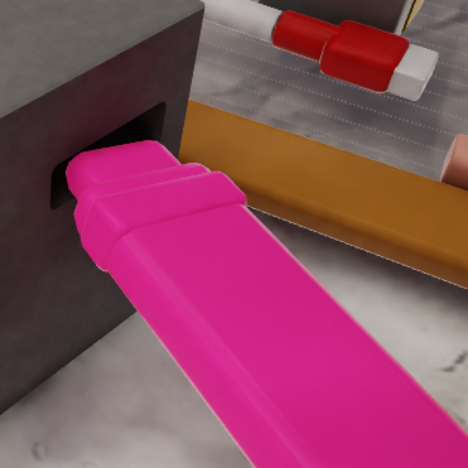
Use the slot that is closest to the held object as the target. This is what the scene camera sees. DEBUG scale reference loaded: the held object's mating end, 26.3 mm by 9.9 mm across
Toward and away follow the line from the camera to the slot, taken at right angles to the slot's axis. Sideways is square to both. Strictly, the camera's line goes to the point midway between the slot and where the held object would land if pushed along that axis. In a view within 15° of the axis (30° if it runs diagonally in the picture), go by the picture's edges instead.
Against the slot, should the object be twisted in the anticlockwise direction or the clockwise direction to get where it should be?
anticlockwise
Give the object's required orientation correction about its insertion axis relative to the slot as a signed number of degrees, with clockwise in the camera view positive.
-13°
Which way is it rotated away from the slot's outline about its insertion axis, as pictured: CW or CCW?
CW
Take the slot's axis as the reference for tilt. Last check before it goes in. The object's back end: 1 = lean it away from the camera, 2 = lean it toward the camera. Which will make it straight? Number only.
1
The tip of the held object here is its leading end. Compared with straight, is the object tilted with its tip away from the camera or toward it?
It's tilted with its tip away from the camera.
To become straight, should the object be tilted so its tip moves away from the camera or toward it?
It should be tilted so its tip moves toward the camera.
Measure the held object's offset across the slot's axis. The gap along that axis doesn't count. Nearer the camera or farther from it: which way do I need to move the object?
Farther from it.
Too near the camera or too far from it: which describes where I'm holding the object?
Too near the camera.
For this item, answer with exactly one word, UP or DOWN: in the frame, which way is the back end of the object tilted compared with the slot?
DOWN
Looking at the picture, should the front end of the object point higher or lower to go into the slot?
lower
